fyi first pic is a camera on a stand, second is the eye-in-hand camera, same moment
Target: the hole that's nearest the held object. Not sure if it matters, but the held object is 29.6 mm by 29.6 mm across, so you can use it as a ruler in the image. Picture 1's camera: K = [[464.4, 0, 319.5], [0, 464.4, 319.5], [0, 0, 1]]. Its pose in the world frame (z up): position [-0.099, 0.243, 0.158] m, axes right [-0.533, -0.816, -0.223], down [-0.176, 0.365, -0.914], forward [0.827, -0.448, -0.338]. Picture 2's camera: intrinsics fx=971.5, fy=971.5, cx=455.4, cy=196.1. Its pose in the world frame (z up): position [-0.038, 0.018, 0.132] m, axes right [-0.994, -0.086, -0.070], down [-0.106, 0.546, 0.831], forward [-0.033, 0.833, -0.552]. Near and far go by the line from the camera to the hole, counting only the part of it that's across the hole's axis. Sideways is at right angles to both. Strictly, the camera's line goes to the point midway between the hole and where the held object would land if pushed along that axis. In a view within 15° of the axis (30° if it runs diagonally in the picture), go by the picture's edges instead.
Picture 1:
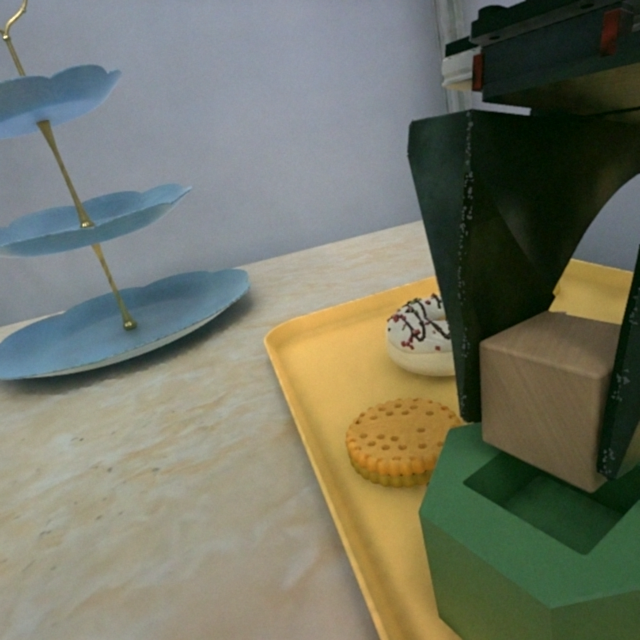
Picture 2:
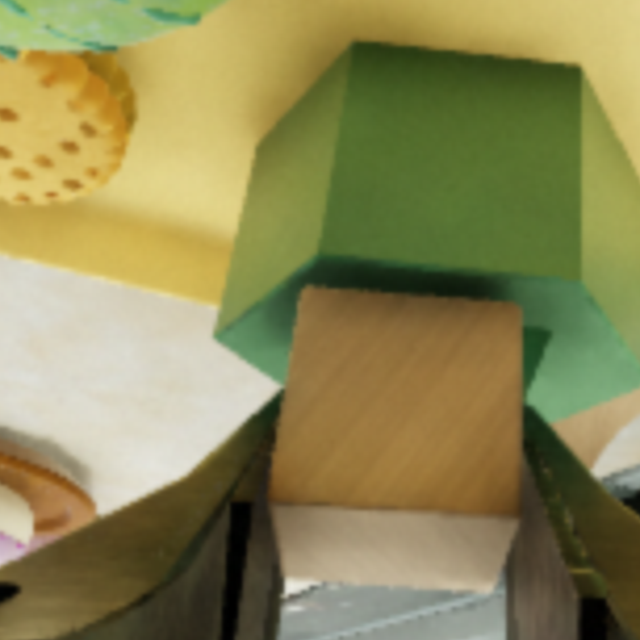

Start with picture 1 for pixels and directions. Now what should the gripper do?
Swing the held object's rear end 4 degrees left and 3 degrees to the near side, pivoting on its leading end. Move the held object 2.5 mm left and 11.8 mm to the near side. Then guide it straight in.
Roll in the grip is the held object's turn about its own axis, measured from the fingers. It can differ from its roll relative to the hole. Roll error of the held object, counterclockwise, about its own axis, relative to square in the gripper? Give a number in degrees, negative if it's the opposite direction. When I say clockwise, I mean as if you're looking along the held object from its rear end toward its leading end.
-1
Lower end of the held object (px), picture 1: [564, 441]
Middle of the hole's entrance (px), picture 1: [556, 479]
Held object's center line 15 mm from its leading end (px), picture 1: [566, 390]
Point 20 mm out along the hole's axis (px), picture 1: [551, 410]
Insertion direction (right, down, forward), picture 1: [0.22, 0.91, 0.34]
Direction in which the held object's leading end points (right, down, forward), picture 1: [0.14, 0.94, 0.32]
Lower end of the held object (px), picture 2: [407, 346]
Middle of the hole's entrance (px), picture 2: [434, 363]
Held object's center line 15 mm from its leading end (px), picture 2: [399, 444]
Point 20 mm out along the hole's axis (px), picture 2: [422, 491]
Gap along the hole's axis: 2.7 mm
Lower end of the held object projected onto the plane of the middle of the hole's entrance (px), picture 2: [409, 329]
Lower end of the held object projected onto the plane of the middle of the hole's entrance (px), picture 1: [565, 449]
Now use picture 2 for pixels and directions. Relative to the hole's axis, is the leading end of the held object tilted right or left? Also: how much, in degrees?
1 degree left
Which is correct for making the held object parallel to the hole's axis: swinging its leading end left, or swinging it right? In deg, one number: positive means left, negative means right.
-1
